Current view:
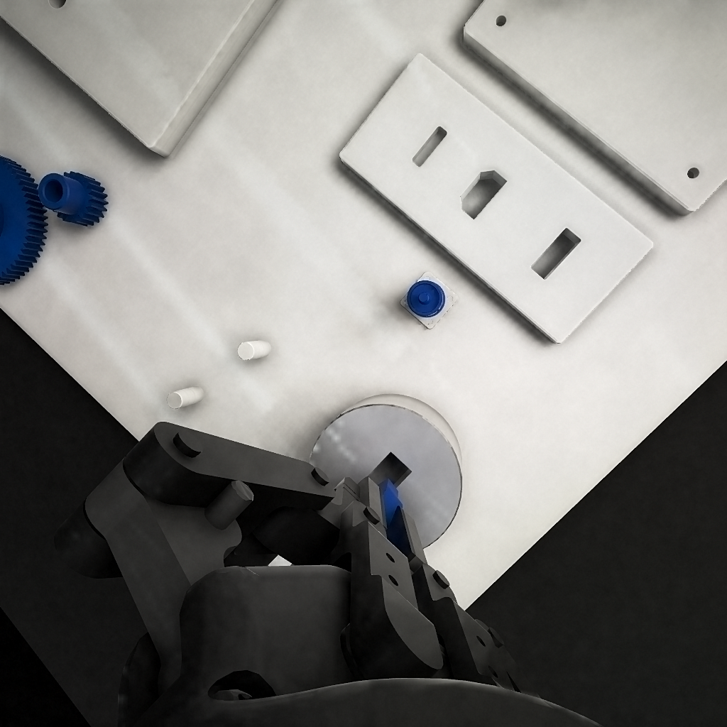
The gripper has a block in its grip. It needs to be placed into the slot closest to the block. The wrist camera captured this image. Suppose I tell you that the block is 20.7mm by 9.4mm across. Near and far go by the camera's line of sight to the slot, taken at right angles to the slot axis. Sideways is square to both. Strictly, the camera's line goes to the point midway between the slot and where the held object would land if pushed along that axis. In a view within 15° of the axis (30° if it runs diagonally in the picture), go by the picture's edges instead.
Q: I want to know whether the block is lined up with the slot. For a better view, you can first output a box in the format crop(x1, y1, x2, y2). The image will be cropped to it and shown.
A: crop(320, 440, 460, 580)
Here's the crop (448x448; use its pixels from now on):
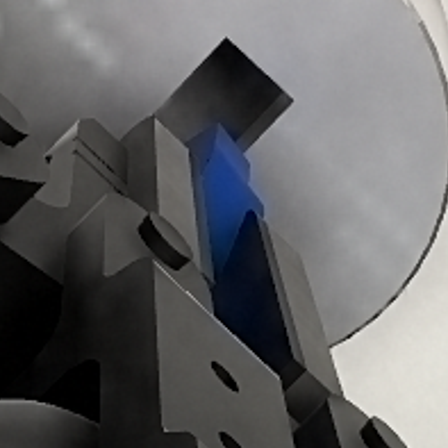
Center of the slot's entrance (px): (198, 133)
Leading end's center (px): (172, 182)
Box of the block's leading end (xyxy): [95, 121, 250, 242]
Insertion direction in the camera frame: [0.19, -0.09, 0.98]
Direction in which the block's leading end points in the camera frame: [0.10, -0.20, 0.97]
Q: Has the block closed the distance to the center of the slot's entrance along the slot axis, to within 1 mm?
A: No
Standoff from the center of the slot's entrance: 5 mm
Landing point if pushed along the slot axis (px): (179, 168)
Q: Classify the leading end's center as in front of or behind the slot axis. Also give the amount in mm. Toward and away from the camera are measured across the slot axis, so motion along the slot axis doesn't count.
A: Behind, 5 mm
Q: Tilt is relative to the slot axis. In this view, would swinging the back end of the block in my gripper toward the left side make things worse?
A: No
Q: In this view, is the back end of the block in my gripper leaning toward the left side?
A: No
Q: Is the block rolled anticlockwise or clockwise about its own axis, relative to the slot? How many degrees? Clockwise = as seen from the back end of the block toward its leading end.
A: Clockwise, 13 deg
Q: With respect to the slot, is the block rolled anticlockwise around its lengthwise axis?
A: No
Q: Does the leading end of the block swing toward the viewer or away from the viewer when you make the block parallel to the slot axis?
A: Away
